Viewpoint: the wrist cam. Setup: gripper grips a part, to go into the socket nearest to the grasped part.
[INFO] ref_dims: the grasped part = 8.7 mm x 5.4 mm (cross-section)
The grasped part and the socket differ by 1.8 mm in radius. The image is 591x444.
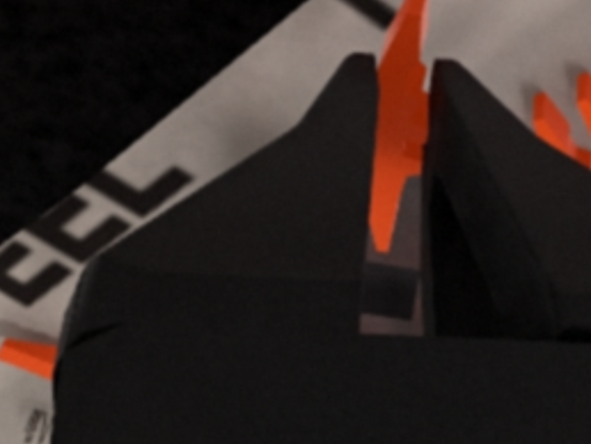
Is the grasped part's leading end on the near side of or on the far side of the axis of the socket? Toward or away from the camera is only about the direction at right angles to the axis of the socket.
near side

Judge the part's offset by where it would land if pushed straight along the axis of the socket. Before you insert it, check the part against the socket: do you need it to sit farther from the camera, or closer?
Farther

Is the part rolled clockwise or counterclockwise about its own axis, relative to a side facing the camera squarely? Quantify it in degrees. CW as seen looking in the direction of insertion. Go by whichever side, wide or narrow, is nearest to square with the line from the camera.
clockwise, 3°

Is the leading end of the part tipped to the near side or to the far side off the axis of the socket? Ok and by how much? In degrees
far side, 4°

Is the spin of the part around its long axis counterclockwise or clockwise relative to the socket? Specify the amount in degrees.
clockwise, 3°

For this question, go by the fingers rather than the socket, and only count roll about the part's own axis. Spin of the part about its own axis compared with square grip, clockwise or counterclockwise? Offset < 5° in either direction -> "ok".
clockwise

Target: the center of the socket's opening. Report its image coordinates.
(373, 288)

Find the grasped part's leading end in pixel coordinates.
(384, 234)

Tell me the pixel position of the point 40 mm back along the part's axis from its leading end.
(416, 44)

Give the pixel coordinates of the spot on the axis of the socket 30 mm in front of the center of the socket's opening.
(395, 155)

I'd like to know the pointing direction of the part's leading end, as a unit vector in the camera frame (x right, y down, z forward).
[-0.15, 0.62, 0.77]

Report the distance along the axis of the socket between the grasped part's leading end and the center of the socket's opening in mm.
15.7 mm

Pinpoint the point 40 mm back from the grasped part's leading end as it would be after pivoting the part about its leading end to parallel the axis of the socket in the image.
(419, 27)

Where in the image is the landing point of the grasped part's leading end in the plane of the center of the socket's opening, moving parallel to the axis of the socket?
(373, 300)
